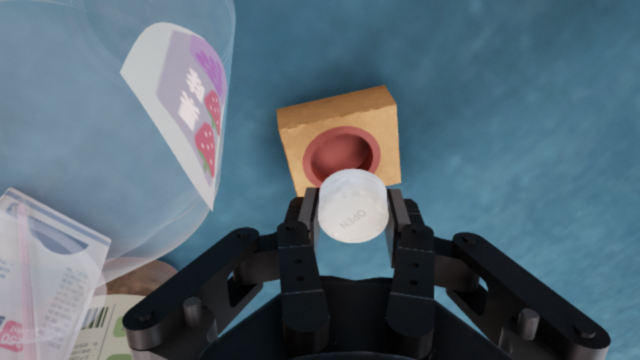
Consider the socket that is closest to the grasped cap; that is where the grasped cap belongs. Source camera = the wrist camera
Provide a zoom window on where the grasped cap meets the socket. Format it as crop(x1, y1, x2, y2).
crop(250, 120, 390, 260)
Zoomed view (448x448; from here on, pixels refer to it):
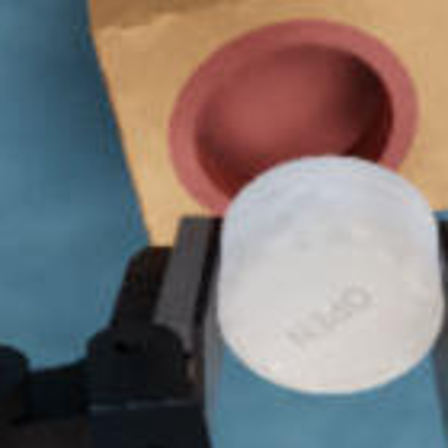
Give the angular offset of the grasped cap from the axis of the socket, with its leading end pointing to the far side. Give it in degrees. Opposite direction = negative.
4
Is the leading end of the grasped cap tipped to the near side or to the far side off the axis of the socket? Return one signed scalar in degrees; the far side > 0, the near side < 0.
4
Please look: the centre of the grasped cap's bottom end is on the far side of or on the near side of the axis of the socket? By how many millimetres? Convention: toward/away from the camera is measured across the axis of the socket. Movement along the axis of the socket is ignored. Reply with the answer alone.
far side, 3 mm
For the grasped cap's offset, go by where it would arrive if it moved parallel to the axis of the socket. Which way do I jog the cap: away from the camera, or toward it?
toward
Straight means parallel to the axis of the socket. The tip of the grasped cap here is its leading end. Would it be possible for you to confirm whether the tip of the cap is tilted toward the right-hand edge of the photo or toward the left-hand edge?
It is tilted toward the right-hand edge.
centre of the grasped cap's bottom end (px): [328, 243]
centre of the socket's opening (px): [294, 130]
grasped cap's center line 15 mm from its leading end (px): [329, 309]
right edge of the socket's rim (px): [391, 99]
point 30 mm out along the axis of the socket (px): [330, 243]
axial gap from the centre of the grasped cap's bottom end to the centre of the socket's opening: 27 mm
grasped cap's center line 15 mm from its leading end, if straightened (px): [349, 309]
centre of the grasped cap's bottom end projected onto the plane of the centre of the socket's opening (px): [297, 143]
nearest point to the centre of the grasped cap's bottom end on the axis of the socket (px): [325, 230]
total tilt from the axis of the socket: 11°
